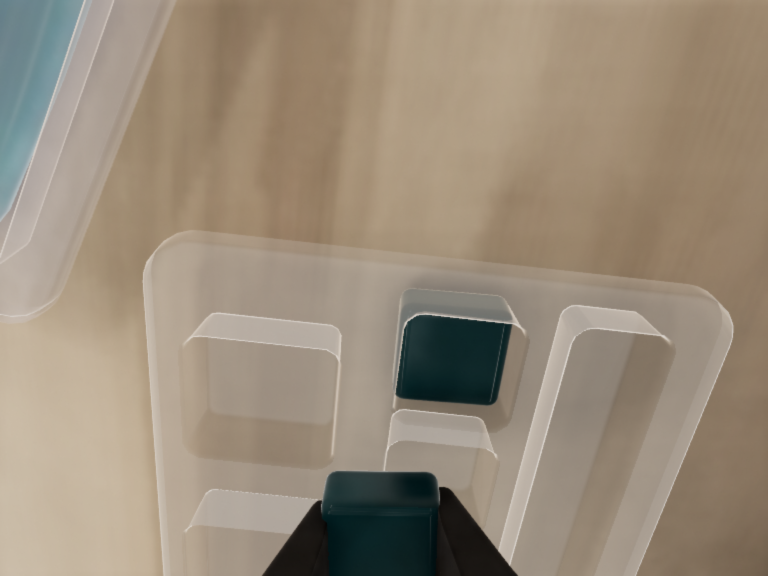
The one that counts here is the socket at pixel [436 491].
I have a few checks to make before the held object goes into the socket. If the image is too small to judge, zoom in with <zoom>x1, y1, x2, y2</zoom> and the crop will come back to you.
<zoom>220, 146, 650, 576</zoom>
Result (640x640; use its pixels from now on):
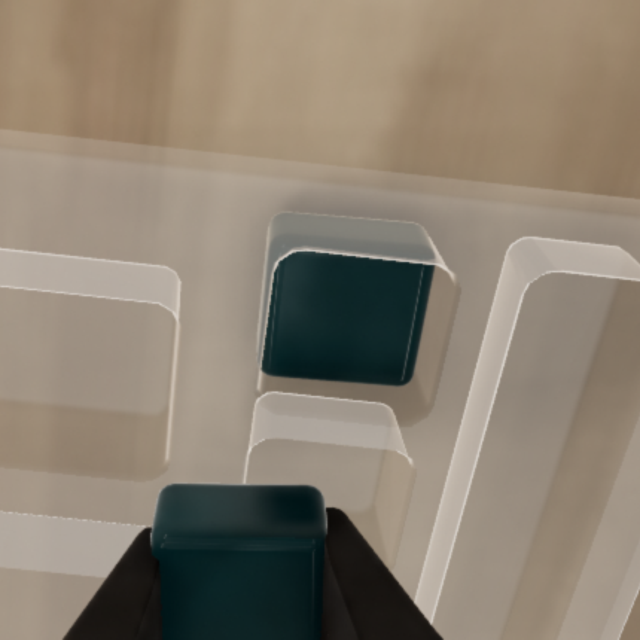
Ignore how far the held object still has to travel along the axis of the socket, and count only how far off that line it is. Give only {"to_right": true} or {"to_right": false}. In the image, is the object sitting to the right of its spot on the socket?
{"to_right": false}
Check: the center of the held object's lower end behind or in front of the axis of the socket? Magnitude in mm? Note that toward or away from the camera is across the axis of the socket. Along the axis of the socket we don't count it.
3 mm in front
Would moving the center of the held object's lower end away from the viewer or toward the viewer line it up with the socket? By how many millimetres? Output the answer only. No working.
3 mm away
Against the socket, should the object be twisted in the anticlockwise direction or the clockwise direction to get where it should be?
clockwise
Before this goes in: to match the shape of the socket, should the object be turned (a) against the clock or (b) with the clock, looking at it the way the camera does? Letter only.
b
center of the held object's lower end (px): (242, 539)
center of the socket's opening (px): (321, 514)
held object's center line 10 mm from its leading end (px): (239, 604)
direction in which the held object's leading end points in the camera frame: [0.03, -0.40, 0.92]
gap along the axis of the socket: 7 mm
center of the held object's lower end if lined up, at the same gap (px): (325, 554)
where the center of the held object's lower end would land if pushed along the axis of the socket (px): (243, 499)
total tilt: 0.7°
